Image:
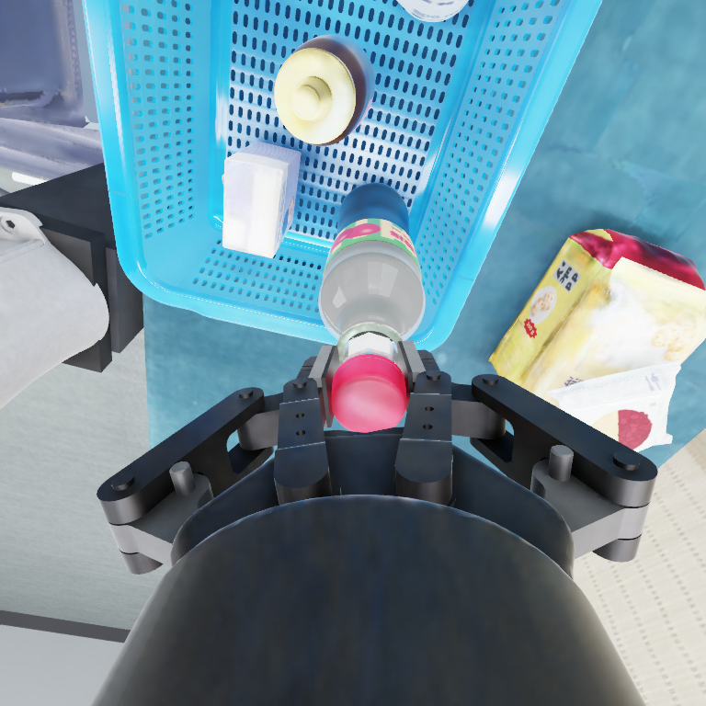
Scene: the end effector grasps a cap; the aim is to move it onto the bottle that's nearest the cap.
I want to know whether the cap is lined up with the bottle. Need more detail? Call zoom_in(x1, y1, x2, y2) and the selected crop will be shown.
zoom_in(300, 320, 420, 440)
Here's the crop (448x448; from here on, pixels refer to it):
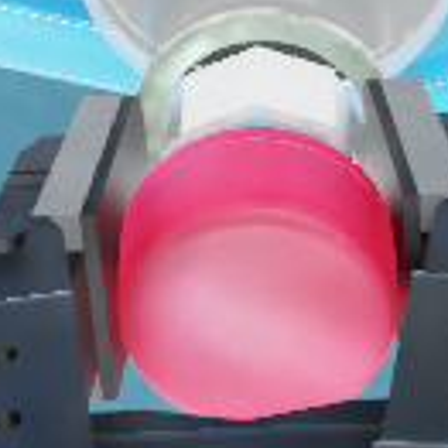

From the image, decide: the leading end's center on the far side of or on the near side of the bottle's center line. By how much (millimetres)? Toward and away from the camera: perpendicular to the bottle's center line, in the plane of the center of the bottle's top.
0 mm

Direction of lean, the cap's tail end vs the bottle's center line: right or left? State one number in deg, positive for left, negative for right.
-0.9

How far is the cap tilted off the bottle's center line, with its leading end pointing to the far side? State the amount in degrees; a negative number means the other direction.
8.3

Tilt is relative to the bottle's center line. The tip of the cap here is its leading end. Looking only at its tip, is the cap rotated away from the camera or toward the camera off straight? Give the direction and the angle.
Away from the camera, 8.3°

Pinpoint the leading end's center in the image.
[257, 245]

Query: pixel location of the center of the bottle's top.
[262, 191]

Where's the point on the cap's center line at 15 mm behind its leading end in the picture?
[257, 321]

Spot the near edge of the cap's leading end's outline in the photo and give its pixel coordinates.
[259, 124]

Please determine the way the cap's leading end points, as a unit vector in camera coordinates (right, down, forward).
[0.03, -0.46, 0.89]

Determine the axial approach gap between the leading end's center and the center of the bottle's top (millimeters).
10 mm

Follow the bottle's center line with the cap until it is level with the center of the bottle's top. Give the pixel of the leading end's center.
[258, 189]

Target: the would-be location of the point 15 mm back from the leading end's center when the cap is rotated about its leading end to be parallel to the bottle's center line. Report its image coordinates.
[254, 337]

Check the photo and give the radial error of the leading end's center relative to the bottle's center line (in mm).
1 mm
